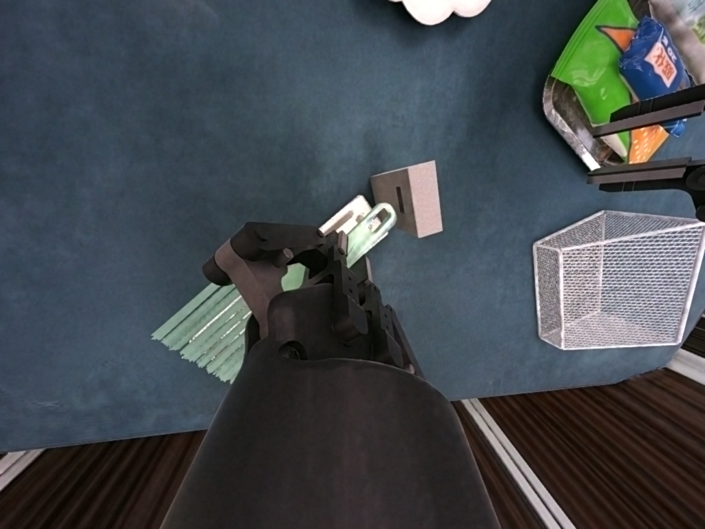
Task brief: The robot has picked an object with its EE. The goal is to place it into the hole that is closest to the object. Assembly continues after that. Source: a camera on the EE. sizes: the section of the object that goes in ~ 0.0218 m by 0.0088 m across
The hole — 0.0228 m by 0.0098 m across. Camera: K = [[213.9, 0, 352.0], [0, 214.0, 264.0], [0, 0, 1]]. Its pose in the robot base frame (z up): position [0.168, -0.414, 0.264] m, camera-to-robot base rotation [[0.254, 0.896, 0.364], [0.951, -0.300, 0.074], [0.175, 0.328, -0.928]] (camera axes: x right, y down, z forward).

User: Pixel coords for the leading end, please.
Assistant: [391, 208]

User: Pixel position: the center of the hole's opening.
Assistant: [400, 200]

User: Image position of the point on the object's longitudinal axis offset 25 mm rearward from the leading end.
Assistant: [370, 228]

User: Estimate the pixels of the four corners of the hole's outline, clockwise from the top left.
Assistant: [395, 186], [400, 186], [404, 214], [400, 213]

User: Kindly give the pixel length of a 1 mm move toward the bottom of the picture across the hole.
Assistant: 1.2

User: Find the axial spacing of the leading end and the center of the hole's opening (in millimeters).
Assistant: 9.4

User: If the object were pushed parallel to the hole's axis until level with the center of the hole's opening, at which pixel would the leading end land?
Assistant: [401, 205]

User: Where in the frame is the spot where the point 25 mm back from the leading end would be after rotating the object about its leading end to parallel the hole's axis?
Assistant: [363, 216]

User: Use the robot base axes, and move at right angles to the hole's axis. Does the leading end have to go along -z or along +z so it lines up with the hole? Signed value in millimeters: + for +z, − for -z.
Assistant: -1.6

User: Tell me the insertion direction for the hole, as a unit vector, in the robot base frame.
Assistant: [0.00, 1.00, 0.00]

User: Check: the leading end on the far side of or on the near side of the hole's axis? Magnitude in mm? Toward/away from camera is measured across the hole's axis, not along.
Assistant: Unclear from this view: somewhere between 5.0 mm to the near side and 5.0 mm to the far side. I'd look again from closer, or from another side.

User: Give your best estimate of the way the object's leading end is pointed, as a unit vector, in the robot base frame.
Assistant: [-0.42, 0.90, -0.14]

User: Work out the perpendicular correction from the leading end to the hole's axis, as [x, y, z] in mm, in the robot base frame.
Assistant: [-4.2, 0.0, -1.6]

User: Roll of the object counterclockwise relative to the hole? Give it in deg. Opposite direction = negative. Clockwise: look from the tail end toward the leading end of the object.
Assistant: 0
